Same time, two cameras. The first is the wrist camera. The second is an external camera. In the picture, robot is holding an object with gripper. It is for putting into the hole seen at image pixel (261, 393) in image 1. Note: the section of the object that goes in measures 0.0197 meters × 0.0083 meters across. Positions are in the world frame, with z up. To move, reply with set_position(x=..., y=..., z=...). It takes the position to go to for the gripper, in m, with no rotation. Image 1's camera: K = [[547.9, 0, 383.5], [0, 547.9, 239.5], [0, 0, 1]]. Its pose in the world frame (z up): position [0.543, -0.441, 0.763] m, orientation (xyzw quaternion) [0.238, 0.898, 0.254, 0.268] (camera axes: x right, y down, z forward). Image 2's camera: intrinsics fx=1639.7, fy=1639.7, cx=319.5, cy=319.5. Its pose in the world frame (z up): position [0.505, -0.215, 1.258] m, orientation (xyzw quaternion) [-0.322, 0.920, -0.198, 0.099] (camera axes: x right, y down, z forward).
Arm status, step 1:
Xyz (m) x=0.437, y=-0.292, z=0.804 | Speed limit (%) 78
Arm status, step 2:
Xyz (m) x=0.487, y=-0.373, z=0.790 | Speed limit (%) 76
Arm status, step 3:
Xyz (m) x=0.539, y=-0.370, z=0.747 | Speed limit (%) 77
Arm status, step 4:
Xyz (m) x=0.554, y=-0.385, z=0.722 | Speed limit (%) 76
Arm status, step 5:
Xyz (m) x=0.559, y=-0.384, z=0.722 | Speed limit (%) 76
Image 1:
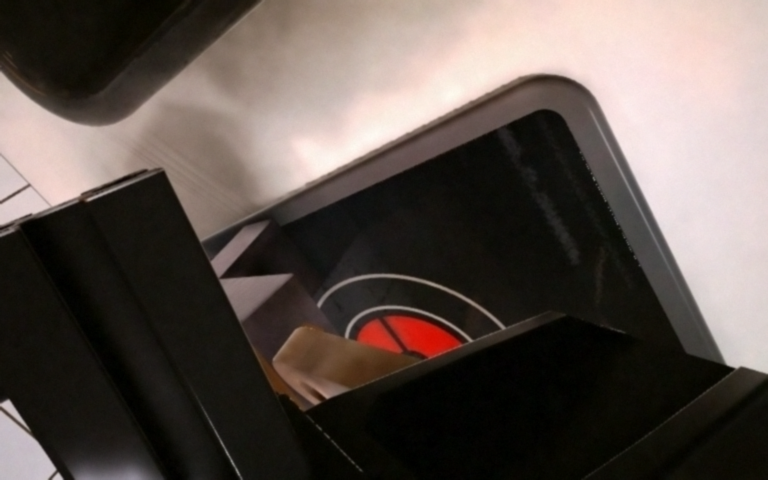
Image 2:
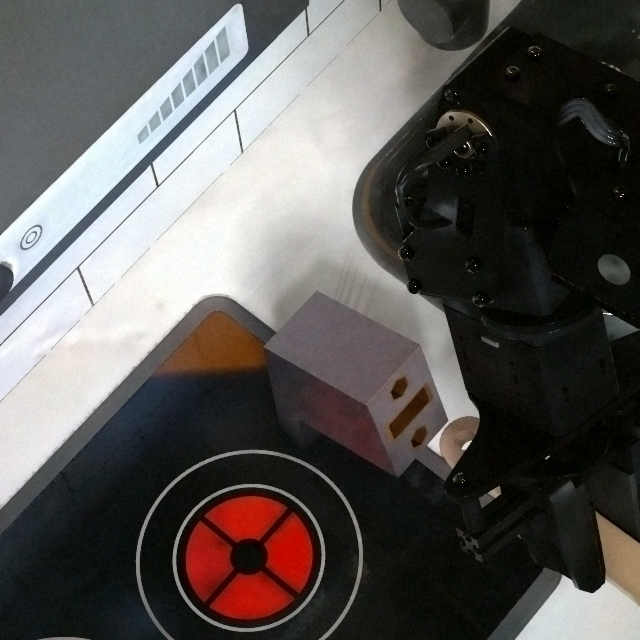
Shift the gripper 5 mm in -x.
set_position(x=0.554, y=-0.384, z=0.722)

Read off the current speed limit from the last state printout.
76%

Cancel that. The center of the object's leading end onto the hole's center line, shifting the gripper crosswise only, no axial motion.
set_position(x=0.561, y=-0.380, z=0.728)

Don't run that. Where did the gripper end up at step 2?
x=0.487, y=-0.373, z=0.790
